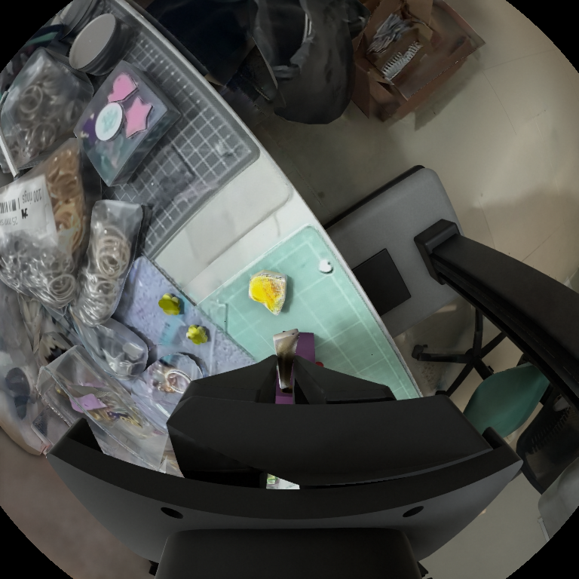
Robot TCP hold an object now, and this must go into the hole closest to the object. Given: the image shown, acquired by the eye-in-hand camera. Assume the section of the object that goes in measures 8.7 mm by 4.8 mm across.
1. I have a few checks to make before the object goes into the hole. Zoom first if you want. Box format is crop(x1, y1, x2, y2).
crop(240, 320, 340, 420)
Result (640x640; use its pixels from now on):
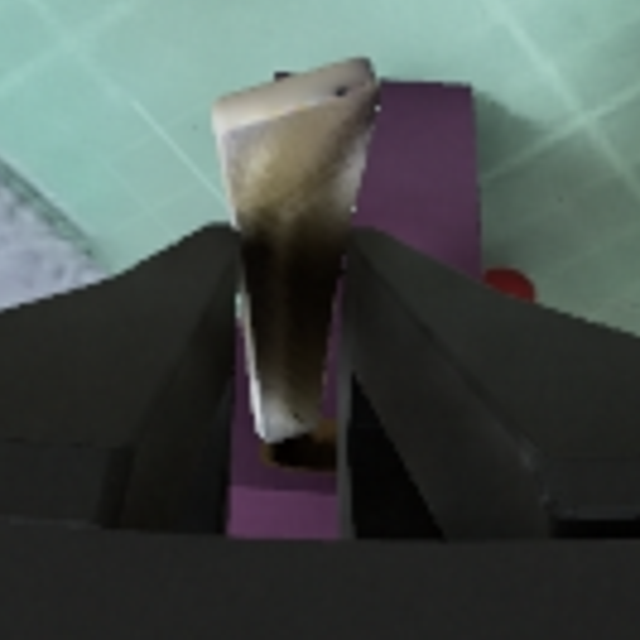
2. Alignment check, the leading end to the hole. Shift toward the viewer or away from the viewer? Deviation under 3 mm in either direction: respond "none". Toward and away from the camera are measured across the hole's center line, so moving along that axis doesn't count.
none
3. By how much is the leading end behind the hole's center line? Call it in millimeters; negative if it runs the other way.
-2
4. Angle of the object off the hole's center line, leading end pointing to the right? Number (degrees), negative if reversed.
0
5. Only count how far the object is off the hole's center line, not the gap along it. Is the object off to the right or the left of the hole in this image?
The left
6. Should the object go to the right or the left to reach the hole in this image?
The right
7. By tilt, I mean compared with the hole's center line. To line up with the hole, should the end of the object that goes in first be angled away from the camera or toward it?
toward
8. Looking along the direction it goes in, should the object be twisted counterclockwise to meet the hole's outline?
No.
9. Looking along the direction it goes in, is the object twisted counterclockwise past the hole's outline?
Yes.
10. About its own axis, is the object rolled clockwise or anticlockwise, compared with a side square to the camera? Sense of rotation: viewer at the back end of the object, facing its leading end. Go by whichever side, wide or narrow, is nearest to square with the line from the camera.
anticlockwise
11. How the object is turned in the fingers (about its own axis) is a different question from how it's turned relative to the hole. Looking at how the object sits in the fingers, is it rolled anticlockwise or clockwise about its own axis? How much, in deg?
anticlockwise, 14°
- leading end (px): [285, 422]
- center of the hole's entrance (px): [323, 445]
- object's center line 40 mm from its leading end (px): [297, 109]
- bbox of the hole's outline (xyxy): [266, 419, 378, 471]
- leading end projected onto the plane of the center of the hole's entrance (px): [284, 456]
